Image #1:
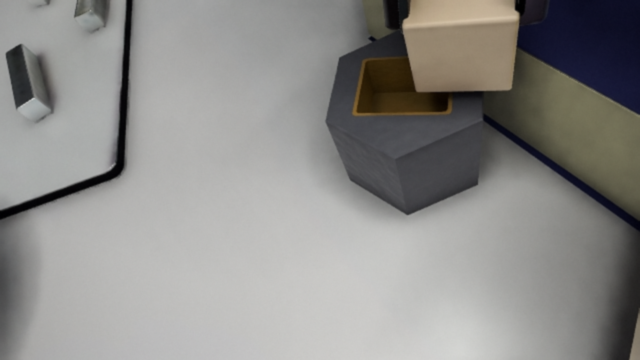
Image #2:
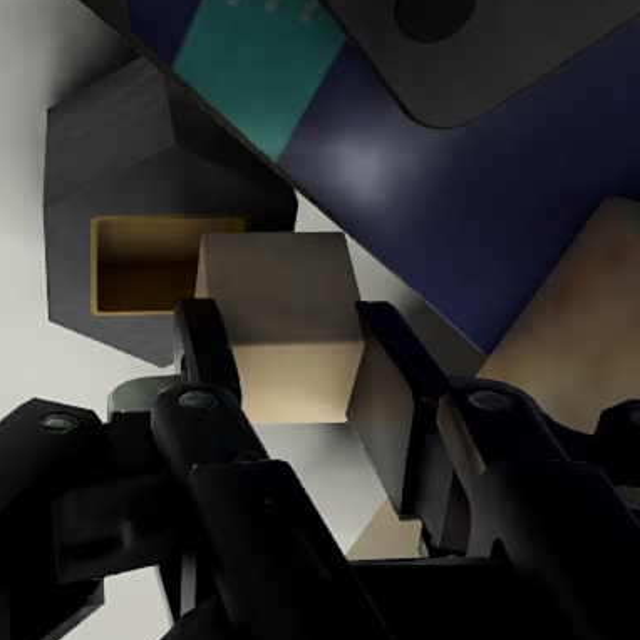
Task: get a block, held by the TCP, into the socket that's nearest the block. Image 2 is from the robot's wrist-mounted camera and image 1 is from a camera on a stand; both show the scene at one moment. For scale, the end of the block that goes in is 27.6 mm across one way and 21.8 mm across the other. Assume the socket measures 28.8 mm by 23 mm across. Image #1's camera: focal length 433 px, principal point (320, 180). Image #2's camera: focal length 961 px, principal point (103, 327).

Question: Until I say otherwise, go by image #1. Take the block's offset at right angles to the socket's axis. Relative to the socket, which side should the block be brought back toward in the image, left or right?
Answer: Left
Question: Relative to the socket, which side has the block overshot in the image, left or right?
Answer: Right
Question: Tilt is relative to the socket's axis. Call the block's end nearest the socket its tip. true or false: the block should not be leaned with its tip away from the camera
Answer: true
